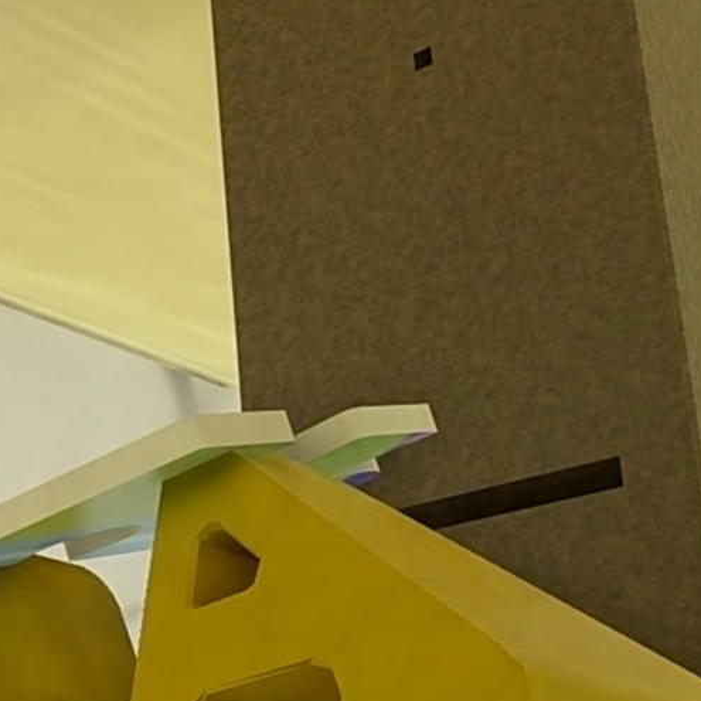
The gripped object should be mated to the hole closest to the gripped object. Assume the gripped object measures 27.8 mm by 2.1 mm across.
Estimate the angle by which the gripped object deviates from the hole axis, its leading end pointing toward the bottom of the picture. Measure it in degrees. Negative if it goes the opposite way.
-12
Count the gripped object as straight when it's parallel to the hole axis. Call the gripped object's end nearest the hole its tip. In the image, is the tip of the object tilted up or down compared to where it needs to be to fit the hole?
up
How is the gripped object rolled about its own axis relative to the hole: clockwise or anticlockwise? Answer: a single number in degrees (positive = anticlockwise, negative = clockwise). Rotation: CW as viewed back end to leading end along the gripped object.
7
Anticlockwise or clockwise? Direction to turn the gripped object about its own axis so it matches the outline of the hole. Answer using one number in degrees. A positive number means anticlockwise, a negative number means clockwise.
-7
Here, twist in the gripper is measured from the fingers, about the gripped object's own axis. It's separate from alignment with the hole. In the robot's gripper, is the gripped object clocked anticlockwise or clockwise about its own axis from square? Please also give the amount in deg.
clockwise, 1 deg
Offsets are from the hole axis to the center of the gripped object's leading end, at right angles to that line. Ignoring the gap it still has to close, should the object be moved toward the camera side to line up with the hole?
No
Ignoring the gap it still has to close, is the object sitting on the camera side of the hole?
Yes
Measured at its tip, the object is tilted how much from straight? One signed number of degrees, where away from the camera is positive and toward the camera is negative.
+7°
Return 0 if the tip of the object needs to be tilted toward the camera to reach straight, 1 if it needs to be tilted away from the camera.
0
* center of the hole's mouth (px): (473, 506)
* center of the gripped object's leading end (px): (350, 474)
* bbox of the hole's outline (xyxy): [340, 455, 623, 550]
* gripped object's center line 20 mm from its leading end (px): (208, 489)
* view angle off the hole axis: 31 deg
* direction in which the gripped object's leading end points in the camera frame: [0.63, -0.07, 0.77]
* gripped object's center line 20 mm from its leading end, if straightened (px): (199, 423)
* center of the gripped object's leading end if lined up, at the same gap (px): (338, 459)
